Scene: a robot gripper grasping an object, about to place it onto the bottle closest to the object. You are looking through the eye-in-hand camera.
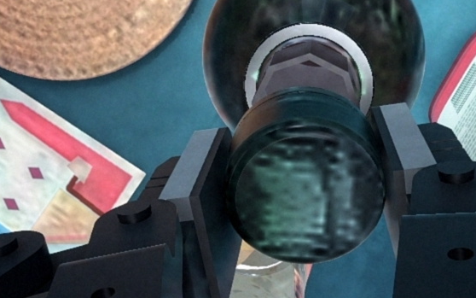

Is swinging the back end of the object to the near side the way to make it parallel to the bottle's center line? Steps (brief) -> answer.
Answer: Leading end at [303, 155]
10 mm back along its center line: [304, 177]
If it were straight, that would be at [301, 173]
The difference has a component of 3.6 px to the far side
At about 5.0 px/mm, that's 3.6 / 5.0 = 0.7 mm
Its back end leans asin(0.7 / 10) = 4° that way, so its leading end points to the near side
Final answer: yes
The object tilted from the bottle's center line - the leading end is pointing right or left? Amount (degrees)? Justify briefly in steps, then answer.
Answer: Leading end at [303, 155]
10 mm back along its center line: [304, 177]
If it were straight, that would be at [301, 173]
The difference has a component of 3.1 px right
At about 5.39 px/mm, that's 3.1 / 5.39 = 0.6 mm
Its back end leans asin(0.6 / 10) = 3° that way, so its leading end points left
Final answer: 3 degrees left
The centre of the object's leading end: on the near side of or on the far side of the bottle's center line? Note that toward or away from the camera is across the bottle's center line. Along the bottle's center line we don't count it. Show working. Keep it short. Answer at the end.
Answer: Leading end at [303, 155], bottle at [305, 107]
Gap along the axis ≈ 17.9 mm
Pushed straight on, it lands at [306, 127]
Its miss has a component of 20.0 px to the far side
Scale that way ≈ 4.32 px/mm
Offset = 20.0 / 4.32 = 4.6 mm
Final answer: far side
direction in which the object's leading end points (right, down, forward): [0.03, -0.43, 0.90]
